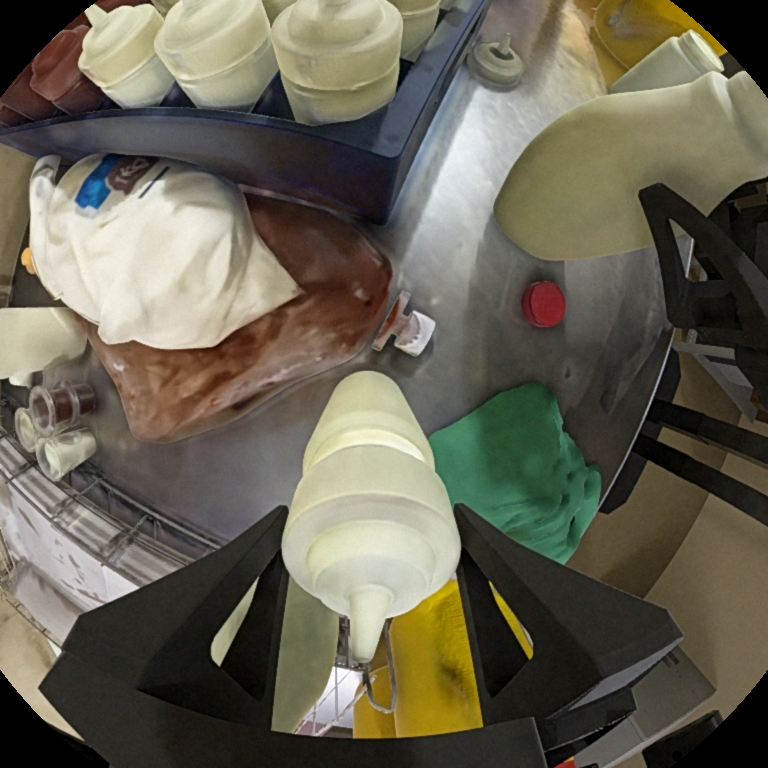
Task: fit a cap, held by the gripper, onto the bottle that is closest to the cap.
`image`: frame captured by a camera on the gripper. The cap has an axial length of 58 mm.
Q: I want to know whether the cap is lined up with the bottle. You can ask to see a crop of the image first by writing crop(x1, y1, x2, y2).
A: crop(190, 300, 600, 710)
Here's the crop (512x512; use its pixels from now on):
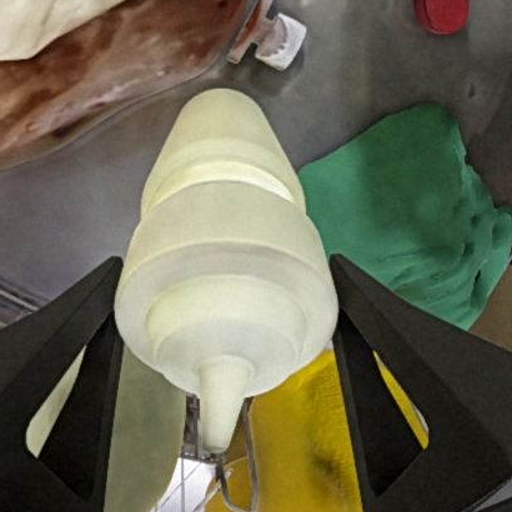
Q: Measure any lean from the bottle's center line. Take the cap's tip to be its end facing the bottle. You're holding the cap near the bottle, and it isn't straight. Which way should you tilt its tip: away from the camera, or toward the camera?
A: away
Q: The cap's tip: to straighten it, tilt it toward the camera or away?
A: Away, by 7°.
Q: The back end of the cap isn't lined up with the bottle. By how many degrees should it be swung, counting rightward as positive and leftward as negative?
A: +2°
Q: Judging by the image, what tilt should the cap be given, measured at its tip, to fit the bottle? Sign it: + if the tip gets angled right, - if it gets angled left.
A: -2°
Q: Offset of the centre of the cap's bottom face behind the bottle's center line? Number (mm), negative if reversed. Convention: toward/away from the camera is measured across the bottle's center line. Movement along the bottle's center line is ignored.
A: 0.1
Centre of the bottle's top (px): (224, 258)
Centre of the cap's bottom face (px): (226, 266)
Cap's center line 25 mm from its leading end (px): (226, 333)
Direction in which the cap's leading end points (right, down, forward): [-0.03, -0.30, 0.95]
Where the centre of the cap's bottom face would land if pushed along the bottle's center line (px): (226, 258)
